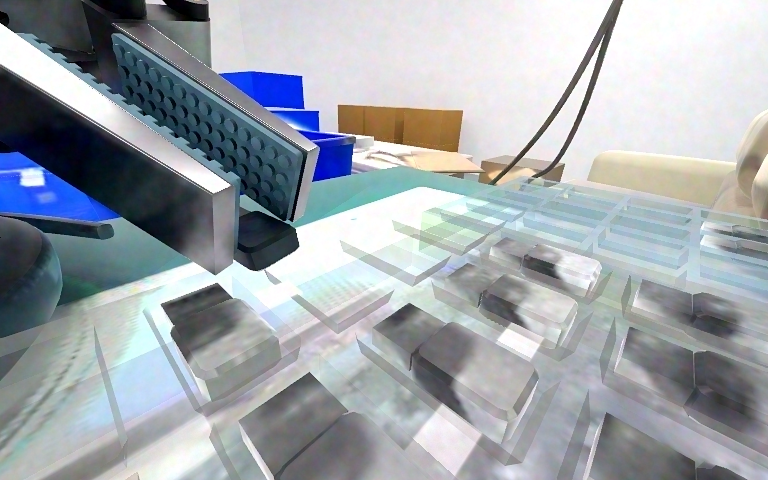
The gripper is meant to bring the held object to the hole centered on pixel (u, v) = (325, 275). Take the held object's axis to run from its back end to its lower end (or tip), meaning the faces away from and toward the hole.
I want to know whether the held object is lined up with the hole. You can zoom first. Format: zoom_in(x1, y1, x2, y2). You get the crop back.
zoom_in(70, 10, 520, 460)
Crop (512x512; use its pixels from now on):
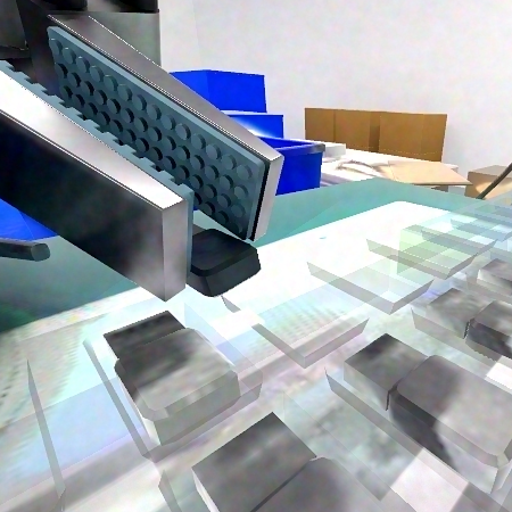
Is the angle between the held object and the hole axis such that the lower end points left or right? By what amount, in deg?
right, 6.6°
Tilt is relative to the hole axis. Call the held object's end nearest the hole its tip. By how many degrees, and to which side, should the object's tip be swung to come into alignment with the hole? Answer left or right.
6.6 degrees, left
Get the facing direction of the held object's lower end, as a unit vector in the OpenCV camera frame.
[0.04, 0.84, 0.54]
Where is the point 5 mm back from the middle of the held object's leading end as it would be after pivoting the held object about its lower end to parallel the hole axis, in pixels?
[202, 247]
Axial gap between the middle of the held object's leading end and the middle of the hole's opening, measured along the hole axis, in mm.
5 mm
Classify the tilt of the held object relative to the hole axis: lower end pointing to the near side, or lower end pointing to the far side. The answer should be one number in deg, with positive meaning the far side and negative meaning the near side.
6.0
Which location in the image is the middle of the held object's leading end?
[205, 266]
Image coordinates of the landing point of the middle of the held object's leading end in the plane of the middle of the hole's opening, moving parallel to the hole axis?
[208, 286]
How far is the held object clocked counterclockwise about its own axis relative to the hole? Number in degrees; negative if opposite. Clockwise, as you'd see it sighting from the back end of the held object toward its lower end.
5.3
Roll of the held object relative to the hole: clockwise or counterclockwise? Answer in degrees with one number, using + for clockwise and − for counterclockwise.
-5.3
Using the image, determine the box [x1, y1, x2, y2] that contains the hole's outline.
[215, 266, 373, 357]
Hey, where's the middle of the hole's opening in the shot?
[290, 302]
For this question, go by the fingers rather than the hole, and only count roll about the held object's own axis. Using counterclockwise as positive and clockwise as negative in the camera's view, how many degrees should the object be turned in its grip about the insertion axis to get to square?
+11.3°
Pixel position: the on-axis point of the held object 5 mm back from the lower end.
[199, 249]
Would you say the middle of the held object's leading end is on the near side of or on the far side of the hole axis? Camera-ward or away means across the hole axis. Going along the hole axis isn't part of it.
far side
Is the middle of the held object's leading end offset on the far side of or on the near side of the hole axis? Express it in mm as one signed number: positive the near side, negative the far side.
-13
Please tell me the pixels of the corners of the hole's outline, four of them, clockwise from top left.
[215, 290], [281, 266], [373, 315], [304, 357]
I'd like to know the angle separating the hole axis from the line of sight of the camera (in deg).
58.6°
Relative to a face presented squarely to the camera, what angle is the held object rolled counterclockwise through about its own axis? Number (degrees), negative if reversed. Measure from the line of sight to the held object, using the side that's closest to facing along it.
23.0
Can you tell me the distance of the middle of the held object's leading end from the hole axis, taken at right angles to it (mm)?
23 mm
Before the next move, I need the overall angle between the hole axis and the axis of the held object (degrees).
8.9°
